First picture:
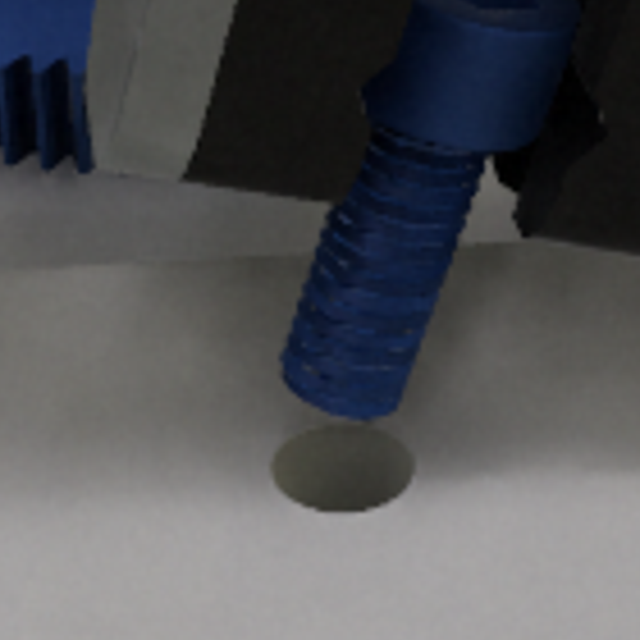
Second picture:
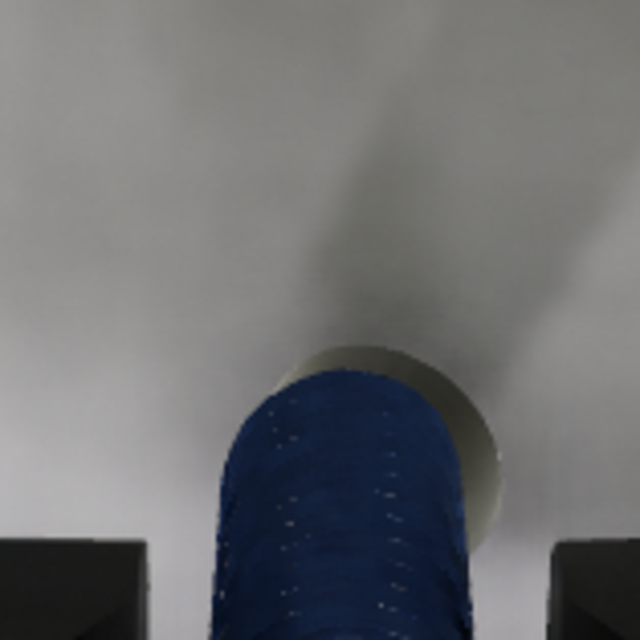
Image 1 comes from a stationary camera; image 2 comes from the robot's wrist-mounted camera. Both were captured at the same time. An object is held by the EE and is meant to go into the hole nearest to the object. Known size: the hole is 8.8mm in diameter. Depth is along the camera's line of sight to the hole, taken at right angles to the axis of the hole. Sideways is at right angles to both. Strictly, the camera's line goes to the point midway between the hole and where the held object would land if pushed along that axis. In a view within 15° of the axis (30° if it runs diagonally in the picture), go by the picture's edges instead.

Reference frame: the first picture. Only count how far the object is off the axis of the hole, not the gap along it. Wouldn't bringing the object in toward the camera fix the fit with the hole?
Yes

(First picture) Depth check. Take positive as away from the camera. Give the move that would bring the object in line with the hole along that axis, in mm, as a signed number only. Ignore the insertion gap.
-2.6

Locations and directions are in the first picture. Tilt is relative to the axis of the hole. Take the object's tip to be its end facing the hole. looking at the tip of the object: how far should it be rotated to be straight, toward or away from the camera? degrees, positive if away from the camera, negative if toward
+9°

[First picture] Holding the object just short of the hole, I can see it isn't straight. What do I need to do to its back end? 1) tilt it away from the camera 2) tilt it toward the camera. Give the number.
2

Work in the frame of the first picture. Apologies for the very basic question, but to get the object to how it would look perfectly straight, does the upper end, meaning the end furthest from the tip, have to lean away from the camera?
No

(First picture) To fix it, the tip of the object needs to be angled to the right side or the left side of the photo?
It needs to be angled to the right side.

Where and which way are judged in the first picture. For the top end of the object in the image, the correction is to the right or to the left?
left
